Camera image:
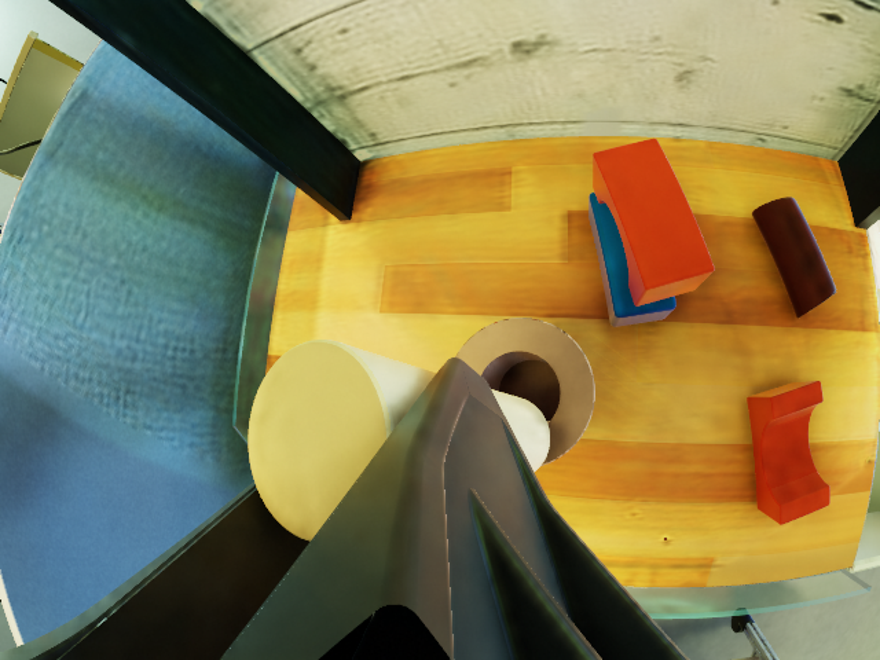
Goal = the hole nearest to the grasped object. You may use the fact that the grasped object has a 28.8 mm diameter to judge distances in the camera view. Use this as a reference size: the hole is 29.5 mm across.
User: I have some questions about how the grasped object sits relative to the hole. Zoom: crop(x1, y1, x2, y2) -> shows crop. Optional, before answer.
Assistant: crop(250, 150, 680, 580)
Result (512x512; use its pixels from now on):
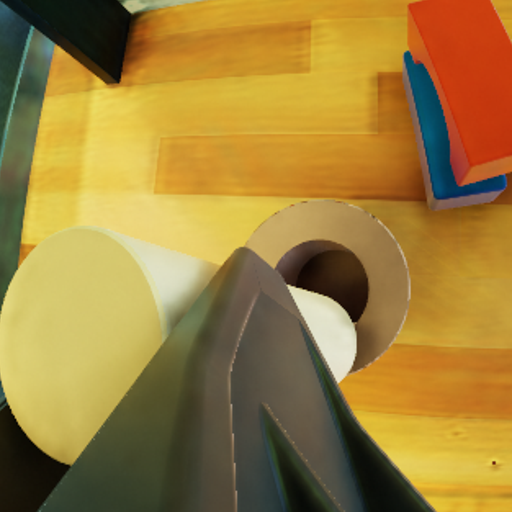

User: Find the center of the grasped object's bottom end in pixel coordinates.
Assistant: [307, 344]

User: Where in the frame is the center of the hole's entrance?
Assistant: [318, 289]

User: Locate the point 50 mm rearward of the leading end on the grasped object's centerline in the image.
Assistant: [223, 347]

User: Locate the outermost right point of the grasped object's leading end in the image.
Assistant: [357, 344]

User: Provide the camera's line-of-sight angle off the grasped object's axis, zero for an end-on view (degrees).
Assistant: 18 degrees

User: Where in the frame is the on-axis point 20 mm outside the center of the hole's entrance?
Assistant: [306, 290]

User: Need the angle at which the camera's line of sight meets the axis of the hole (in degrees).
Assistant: 9 degrees

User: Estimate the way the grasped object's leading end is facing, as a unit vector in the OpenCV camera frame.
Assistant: [0.46, 0.24, 0.85]

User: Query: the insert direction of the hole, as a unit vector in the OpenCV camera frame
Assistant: [0.35, 0.15, 0.93]

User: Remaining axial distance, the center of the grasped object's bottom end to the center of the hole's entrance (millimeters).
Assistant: Hard to tell when looking along the axis: roughly 0 to 13 mm. A look from the side would settle it.

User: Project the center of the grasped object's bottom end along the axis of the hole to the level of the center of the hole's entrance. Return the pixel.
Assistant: [310, 341]

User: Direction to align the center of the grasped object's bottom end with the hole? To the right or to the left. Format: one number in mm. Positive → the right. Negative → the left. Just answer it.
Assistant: +2.4

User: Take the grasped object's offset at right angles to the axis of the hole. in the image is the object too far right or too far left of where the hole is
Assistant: too far left

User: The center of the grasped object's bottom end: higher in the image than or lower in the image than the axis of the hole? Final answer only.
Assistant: lower

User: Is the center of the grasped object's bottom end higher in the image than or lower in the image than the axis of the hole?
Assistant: lower

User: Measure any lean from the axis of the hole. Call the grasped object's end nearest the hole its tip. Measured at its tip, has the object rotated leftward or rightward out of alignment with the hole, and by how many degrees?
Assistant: Rightward, 8°

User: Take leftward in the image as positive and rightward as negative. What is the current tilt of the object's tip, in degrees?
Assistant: -8°

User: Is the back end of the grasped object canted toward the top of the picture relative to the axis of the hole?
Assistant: yes
